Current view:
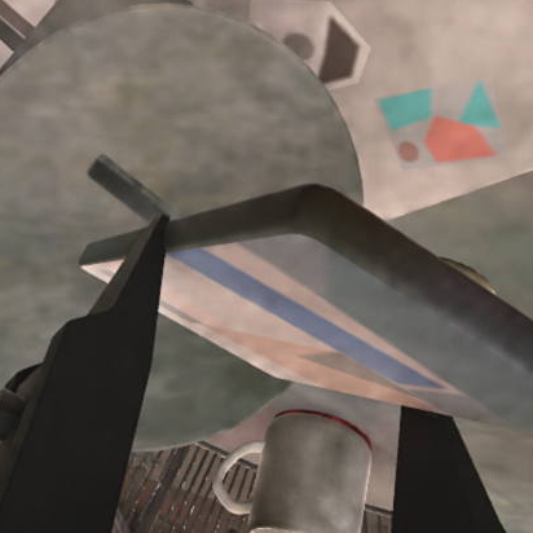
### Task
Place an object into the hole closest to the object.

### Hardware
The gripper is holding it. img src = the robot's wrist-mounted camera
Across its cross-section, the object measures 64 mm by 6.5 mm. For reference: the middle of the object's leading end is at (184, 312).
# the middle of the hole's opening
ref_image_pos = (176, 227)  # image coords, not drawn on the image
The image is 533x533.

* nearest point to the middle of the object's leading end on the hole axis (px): (210, 245)
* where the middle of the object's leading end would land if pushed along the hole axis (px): (153, 285)

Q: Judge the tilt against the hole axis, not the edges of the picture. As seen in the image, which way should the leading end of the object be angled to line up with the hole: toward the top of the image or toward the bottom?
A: top

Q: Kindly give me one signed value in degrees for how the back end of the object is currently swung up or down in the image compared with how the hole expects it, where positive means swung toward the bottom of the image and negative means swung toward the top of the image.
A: -14°

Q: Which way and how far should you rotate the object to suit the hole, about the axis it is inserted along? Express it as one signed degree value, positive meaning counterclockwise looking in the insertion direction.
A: -6°

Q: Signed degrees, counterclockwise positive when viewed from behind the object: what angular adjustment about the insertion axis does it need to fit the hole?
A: -6
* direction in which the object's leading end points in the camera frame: [-0.42, 0.23, 0.88]
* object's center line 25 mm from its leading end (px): (225, 315)
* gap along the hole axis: 27.9 mm

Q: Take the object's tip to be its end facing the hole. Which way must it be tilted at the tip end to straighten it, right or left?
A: right

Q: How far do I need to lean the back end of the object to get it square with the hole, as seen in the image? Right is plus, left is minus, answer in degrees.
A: -3°

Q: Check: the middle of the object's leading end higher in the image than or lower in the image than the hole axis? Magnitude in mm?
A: lower, 16.9 mm

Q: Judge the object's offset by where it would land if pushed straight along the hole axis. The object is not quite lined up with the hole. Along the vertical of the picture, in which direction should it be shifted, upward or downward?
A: Upward

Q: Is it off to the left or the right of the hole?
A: left

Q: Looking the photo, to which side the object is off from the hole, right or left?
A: Left
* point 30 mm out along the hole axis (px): (213, 247)
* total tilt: 15°
